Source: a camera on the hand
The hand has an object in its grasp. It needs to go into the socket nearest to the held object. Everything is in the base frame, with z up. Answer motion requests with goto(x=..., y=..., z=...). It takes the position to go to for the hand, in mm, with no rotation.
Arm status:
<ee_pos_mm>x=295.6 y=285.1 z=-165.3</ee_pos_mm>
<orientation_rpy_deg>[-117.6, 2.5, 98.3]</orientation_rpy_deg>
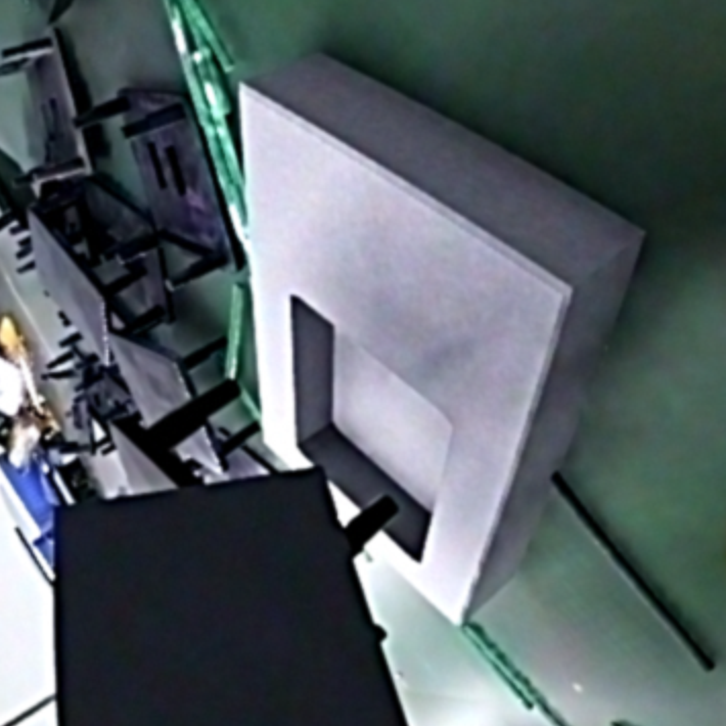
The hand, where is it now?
x=295.6 y=285.1 z=-165.3

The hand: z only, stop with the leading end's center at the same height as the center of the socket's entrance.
goto(x=295.6, y=285.1, z=-188.2)

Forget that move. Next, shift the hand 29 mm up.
goto(x=295.6, y=285.1, z=-136.3)
